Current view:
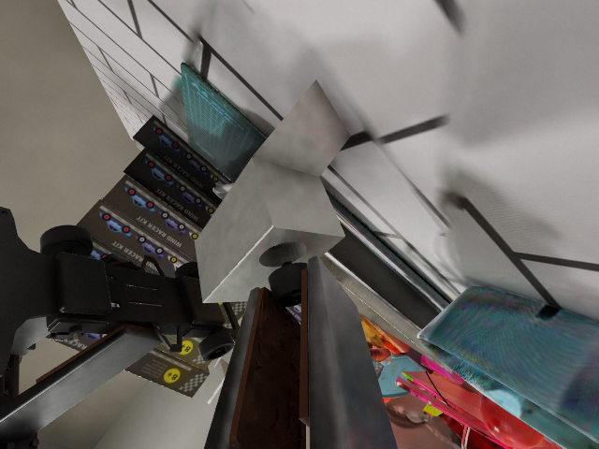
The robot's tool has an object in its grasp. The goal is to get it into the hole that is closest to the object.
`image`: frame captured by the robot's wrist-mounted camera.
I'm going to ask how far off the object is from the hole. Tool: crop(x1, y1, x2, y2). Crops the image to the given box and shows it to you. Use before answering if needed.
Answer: crop(240, 230, 340, 330)
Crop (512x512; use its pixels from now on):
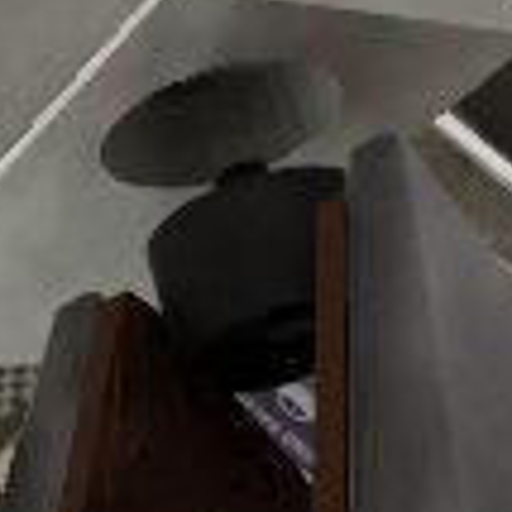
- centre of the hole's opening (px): (222, 127)
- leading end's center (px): (241, 174)
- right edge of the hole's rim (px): (341, 90)
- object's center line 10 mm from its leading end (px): (282, 302)
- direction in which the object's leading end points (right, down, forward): [-0.29, -0.80, 0.53]
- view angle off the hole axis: 63.9 degrees
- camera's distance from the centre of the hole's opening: 10.8 cm
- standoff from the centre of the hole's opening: 3 mm
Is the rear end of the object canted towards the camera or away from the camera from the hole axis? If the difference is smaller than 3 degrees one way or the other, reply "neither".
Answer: neither
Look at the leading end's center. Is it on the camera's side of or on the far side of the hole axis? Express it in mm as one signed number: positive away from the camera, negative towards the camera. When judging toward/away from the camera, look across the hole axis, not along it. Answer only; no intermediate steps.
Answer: 3
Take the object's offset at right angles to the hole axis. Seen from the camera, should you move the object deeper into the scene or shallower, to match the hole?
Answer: Shallower
